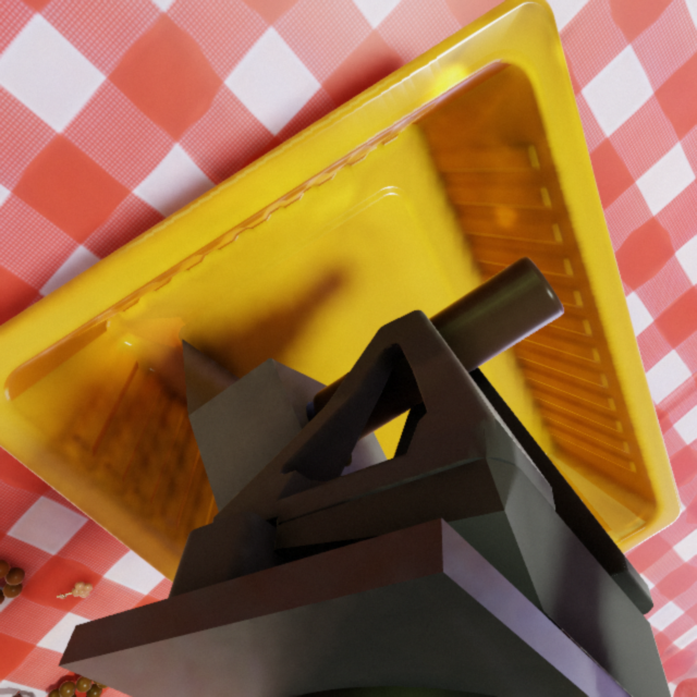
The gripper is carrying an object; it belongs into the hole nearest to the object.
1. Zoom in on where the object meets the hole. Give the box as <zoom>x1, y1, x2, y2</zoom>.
<zoom>230, 250, 530, 550</zoom>
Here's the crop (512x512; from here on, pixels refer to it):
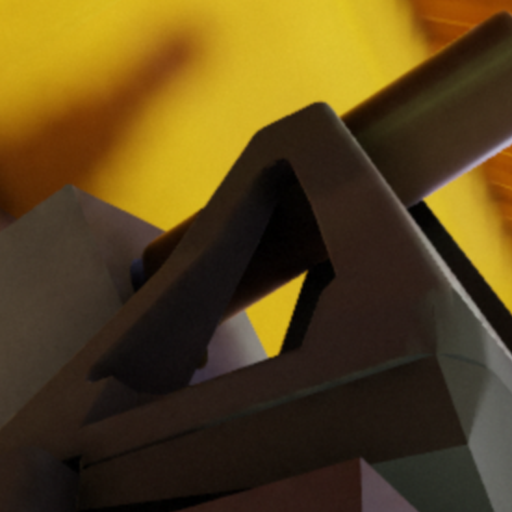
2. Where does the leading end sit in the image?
(171, 291)
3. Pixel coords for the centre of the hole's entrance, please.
(169, 312)
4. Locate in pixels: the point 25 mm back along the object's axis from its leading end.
(286, 217)
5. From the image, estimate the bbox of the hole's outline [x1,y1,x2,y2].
[129, 258, 208, 369]
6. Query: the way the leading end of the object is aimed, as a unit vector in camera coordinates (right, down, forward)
[-0.80, 0.54, 0.27]
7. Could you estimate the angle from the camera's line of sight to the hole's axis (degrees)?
70.3
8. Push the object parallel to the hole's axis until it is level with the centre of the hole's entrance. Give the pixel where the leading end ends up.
(157, 301)
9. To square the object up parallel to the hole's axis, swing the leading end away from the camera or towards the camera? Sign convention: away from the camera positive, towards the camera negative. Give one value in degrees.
-2.0
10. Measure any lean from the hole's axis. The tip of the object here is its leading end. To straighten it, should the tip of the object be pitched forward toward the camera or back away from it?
The tip should be pitched forward toward the camera.
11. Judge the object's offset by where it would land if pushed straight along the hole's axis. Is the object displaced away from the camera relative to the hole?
No
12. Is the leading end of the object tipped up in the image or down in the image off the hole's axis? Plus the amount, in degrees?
0.6° up
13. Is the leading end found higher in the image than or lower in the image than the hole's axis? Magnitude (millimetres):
2.9 mm higher
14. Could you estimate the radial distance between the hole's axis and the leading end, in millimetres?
3.6
